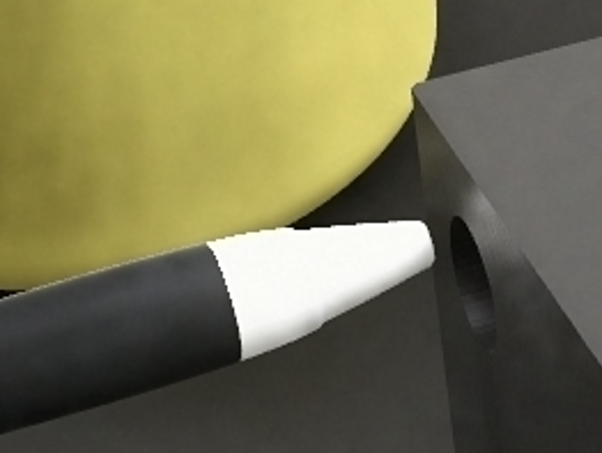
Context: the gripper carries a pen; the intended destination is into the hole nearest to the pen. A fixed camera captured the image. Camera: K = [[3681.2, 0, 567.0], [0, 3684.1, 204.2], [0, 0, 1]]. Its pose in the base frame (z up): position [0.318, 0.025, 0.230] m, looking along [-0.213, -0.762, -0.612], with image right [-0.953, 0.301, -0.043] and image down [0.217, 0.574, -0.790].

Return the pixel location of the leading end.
(427, 242)
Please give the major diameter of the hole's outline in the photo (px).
140 px
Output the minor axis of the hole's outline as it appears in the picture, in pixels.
31 px
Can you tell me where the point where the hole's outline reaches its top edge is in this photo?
(455, 215)
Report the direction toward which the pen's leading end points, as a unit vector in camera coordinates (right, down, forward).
[0.93, -0.27, 0.25]
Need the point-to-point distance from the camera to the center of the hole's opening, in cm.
31.4 cm
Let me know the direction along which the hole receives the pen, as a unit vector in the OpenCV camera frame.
[0.94, -0.24, 0.25]
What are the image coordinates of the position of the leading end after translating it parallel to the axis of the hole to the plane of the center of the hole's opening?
(459, 234)
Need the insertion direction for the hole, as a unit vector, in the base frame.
[-1.00, -0.05, 0.00]
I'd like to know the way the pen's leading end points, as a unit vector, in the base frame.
[-1.00, -0.06, 0.02]
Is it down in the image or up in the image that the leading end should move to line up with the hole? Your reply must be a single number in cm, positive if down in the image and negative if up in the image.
0.44
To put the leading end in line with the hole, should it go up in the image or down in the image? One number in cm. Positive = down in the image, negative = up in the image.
0.44
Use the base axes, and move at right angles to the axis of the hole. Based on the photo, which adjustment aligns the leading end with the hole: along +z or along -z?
-z
